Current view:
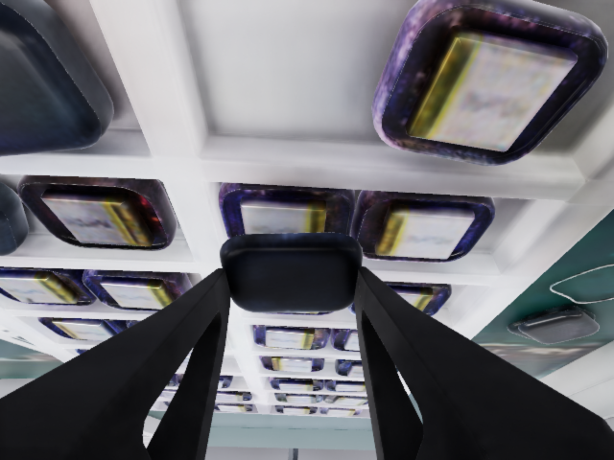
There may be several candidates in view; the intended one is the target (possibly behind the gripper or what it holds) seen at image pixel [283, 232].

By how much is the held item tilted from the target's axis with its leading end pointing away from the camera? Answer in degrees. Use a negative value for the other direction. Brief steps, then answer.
Leading end at [292, 274]
10 mm back along its center line: [291, 298]
If it were straight, that would be at [291, 301]
The difference has a component of 2.6 px nearer to the camera
At about 1.41 px/mm, that's 2.6 / 1.41 = 1.8 mm
Its tail end leans asin(1.8 / 10) = 10° that way, so its leading end points further from the camera
Answer: 10
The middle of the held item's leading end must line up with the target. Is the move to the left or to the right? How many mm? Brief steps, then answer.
Leading end at [292, 274], target at [283, 232]
Gap along the axis ≈ 15.7 mm
Pushed straight on, it lands at [295, 237]
Its miss has a component of 11.4 px to the right
Scale that way ≈ 2.74 px/mm
Offset = 11.4 / 2.74 = 4.2 mm
Answer: 4.2 mm left
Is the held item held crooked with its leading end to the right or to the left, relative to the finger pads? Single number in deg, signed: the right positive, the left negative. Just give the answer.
1
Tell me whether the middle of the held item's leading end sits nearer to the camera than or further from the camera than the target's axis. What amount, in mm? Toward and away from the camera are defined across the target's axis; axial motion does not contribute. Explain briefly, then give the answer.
Leading end at [292, 274], target at [283, 232]
Gap along the axis ≈ 15.7 mm
Pushed straight on, it lands at [295, 237]
Its miss has a component of 4.7 px further from the camera
Scale that way ≈ 1.64 px/mm
Offset = 4.7 / 1.64 = 2.9 mm
Answer: 2.9 mm further
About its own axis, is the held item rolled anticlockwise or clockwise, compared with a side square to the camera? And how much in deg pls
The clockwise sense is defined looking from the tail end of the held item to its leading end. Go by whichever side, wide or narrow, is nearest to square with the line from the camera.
5° anticlockwise
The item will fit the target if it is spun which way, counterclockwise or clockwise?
clockwise
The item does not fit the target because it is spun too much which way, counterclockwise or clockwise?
counterclockwise
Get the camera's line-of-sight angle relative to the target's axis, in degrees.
53
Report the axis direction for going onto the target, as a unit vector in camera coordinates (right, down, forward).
[0.03, -0.79, 0.61]
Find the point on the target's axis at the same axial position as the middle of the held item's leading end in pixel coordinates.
[280, 269]
